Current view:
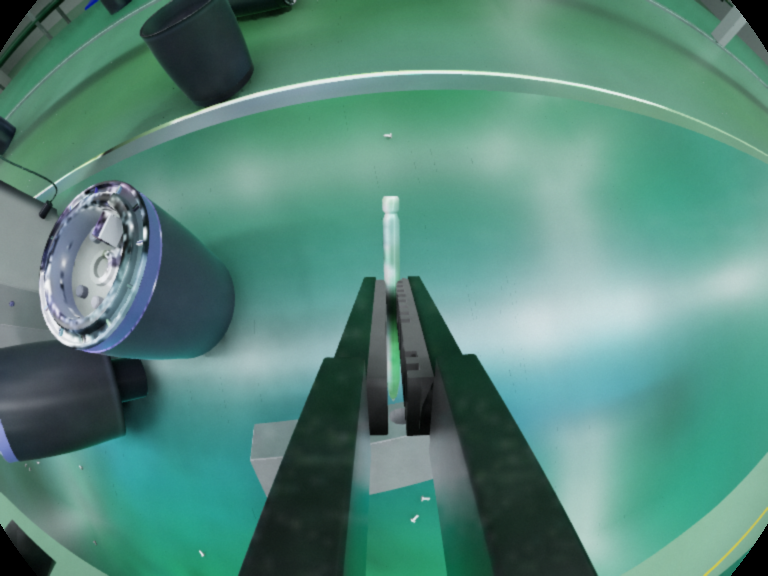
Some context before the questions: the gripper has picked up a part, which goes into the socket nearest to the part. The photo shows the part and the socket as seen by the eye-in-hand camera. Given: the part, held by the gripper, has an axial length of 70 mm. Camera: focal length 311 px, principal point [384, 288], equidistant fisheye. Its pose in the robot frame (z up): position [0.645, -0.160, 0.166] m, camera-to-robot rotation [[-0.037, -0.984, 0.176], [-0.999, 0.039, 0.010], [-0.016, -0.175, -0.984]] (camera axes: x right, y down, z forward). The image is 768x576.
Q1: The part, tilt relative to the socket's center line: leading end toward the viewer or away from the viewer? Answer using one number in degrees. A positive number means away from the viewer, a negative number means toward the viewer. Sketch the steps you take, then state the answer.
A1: If it were straight, the part would be seen about 52° from end-on
It's seen about 52° from end-on
Its back end leans 52 - 52 = 0°
Answer: 0

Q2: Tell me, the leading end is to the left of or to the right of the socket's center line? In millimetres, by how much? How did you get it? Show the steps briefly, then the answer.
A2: Leading end at [393, 401], socket at [402, 416]
Gap along the axis ≈ 5.7 mm
Pushed straight in, it lands at [393, 413]
Its miss has a component of 8.3 px to the left
Scale that way ≈ 2.74 px/mm
Offset = 8.3 / 2.74 = 3.0 mm
Answer: 3.0 mm left

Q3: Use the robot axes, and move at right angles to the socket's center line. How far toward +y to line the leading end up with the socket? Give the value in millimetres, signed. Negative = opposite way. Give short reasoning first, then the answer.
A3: Move to the right ≈ 3.0 mm, along [-0.01, -1.00, 0.02]
Move away from the viewer ≈ -1.6 mm, along [0.45, -0.02, -0.89]
y: 3.0 × -1.0 + -1.6 × -0.02 = -3.0 mm
Answer: -3.0

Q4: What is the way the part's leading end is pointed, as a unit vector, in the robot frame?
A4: [-0.89, 0.02, -0.45]

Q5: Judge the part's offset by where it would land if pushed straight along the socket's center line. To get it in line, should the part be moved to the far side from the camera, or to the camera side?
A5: To the camera side, 1.6 mm.

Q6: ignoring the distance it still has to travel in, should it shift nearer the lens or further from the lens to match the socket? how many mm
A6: nearer the lens, 1.6 mm

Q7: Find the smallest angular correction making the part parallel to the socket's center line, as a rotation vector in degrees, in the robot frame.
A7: [0, 0, 1]

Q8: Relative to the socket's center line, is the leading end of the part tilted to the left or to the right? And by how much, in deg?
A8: 1 deg left
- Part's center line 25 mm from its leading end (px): [392, 340]
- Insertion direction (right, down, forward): [0.04, 0.96, 0.29]
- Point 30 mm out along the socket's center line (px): [400, 344]
